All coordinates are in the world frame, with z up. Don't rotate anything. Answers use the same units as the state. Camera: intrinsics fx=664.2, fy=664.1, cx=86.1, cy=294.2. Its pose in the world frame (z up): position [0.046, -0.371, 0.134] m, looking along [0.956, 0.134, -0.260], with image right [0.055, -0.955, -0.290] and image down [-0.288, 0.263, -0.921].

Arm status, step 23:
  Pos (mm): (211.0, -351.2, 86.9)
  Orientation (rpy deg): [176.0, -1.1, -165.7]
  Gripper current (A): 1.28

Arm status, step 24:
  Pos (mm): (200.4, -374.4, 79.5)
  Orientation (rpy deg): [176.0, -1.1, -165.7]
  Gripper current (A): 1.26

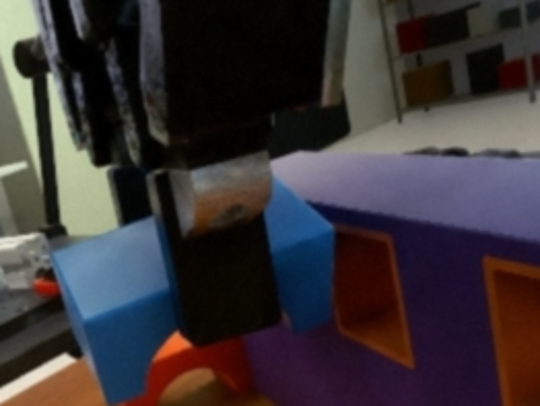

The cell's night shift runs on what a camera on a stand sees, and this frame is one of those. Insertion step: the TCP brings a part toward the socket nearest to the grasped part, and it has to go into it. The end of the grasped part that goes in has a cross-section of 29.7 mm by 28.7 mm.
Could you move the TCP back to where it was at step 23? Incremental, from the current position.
(10.6, 23.2, 7.4)

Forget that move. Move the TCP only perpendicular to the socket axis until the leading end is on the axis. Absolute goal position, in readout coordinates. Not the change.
(198.5, -374.9, 63.6)
